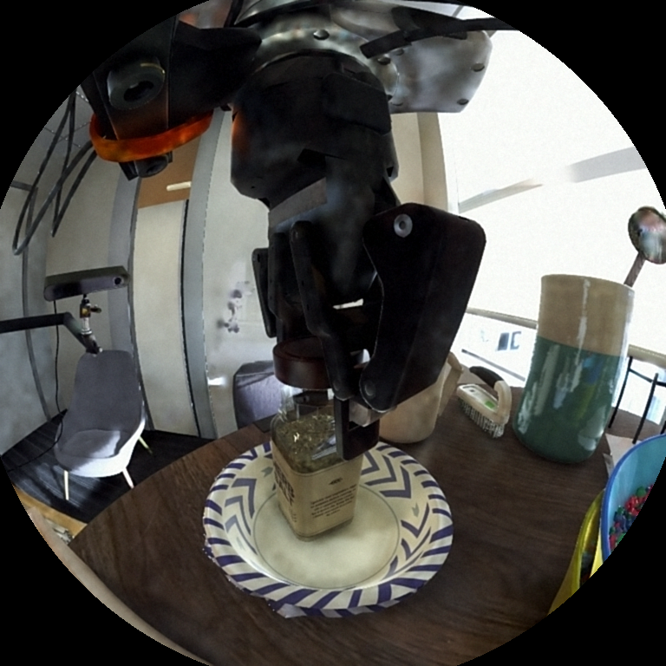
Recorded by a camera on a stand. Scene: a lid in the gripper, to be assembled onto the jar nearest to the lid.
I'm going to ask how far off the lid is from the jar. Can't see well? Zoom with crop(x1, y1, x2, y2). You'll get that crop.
crop(260, 330, 380, 450)
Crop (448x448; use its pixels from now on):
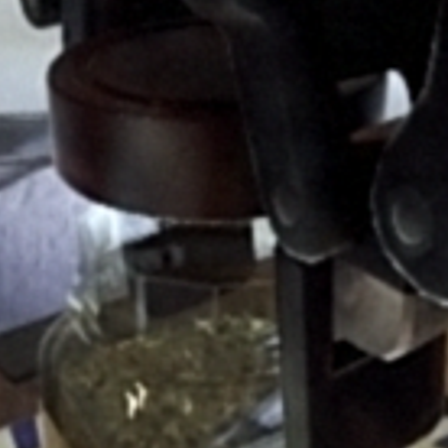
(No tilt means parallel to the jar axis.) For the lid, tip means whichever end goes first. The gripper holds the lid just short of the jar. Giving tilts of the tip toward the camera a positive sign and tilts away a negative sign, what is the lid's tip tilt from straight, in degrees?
-3°
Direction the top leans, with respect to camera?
Toward the camera.
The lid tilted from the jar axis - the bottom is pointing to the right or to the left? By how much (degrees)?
Right, 3 degrees
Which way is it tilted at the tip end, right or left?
right
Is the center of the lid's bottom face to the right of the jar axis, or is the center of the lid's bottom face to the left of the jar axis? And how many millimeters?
0 mm
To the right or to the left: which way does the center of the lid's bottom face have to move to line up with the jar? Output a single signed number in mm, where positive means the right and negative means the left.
0
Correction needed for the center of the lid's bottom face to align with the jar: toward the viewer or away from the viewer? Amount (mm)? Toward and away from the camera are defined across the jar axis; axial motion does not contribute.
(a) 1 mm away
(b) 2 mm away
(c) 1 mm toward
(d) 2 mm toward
b
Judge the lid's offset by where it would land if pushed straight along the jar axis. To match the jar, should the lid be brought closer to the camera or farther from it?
Farther
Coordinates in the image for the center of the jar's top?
x=214, y=224
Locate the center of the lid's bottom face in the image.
x=219, y=148
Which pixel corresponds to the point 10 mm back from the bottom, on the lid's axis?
x=216, y=75
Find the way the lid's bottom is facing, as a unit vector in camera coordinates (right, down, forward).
[0.01, 0.97, 0.25]
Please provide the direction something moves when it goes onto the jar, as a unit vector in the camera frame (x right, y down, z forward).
[-0.03, 0.98, 0.19]
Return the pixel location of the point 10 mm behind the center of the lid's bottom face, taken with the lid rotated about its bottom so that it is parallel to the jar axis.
x=220, y=74
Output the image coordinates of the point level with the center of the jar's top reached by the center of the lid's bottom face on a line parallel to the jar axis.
x=217, y=230
